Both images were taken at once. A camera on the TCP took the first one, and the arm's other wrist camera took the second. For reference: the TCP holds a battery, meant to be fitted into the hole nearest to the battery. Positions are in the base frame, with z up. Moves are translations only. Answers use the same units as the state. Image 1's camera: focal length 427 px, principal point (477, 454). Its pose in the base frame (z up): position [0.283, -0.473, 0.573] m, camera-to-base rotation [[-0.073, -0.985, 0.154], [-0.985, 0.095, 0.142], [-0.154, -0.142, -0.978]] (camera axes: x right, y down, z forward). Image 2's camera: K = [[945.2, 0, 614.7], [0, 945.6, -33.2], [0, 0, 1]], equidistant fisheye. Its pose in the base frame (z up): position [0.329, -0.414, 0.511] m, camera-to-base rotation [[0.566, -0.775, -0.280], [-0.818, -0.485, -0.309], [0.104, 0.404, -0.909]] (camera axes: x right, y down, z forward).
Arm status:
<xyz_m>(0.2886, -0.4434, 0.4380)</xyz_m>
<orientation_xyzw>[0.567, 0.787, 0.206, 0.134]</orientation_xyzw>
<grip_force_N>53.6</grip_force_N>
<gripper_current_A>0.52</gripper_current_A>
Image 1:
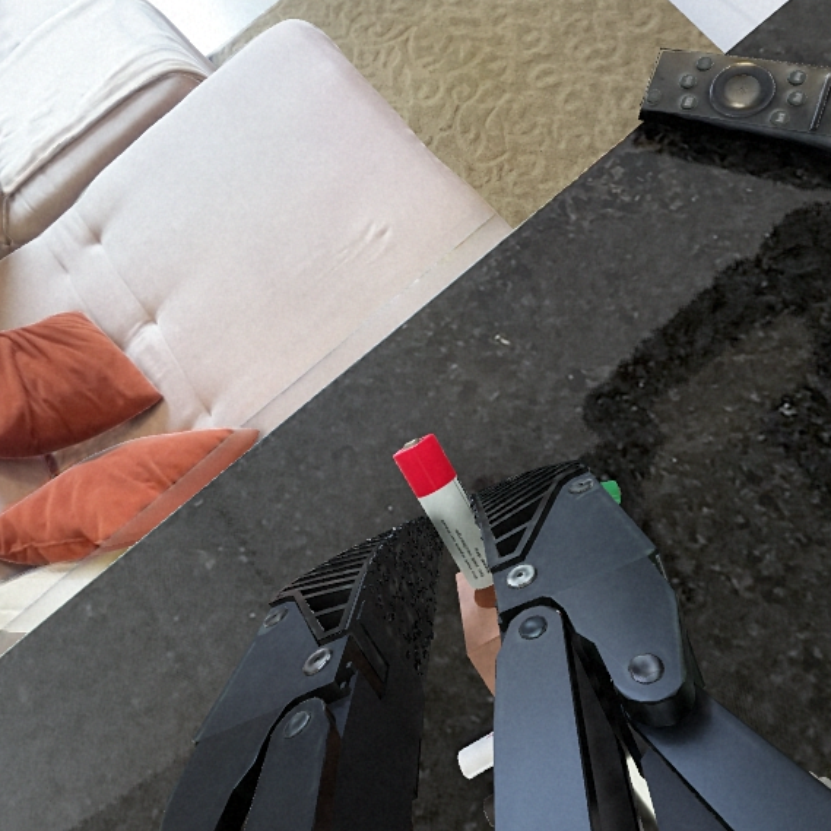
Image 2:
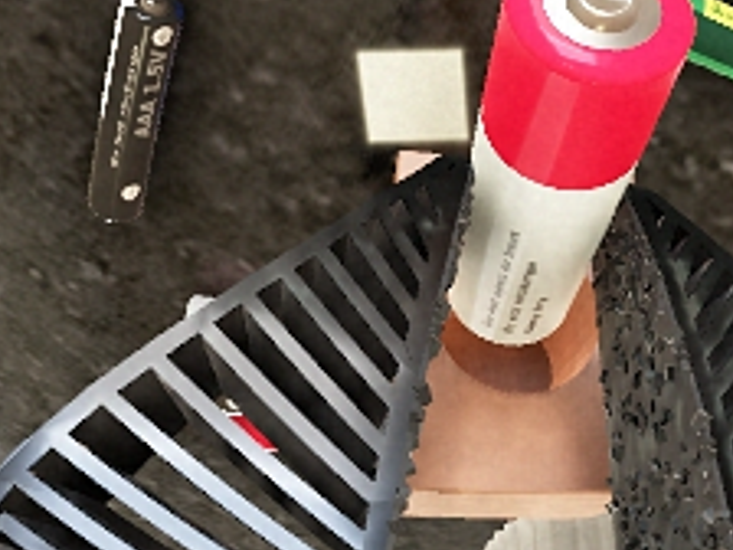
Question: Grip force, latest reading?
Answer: 53.6 N

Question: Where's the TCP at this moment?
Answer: (0.2886, -0.4434, 0.4380)

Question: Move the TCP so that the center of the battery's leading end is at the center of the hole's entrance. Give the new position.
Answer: (0.2852, -0.4468, 0.4372)
